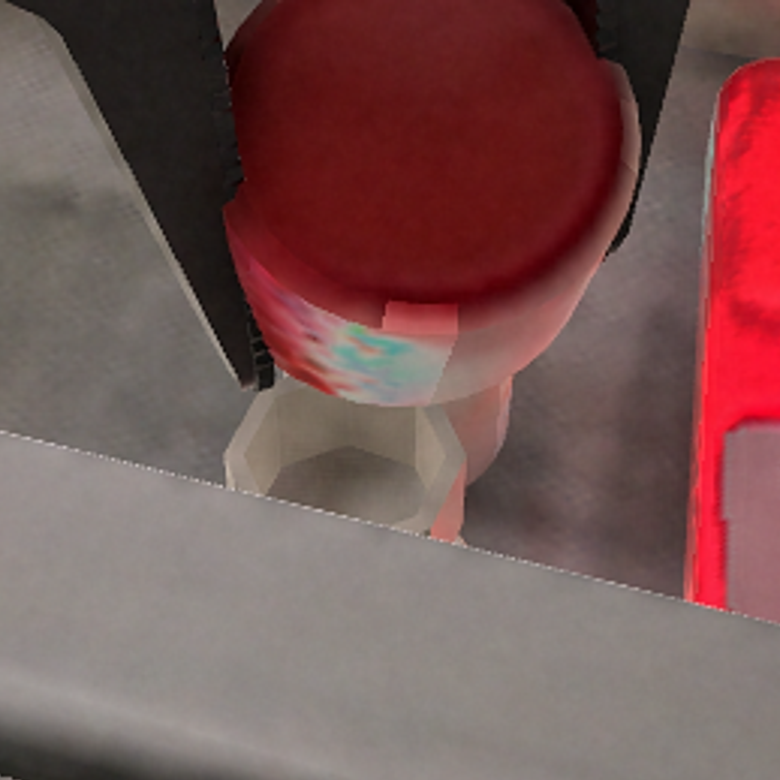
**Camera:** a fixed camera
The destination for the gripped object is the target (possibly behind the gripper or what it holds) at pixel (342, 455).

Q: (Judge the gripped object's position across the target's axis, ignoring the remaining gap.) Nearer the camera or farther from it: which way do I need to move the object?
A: Farther from it.

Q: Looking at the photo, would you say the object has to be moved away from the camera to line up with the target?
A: Yes

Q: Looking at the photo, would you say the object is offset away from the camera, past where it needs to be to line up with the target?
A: No

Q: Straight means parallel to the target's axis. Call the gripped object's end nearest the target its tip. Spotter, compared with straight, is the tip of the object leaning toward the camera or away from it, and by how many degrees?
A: Away from the camera, 15°

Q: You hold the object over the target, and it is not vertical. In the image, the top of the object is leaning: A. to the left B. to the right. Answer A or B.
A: B

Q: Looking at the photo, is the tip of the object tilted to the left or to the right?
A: To the left.

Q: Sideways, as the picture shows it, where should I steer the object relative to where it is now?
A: Further left

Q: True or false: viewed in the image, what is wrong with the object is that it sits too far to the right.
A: True

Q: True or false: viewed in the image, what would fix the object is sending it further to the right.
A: False
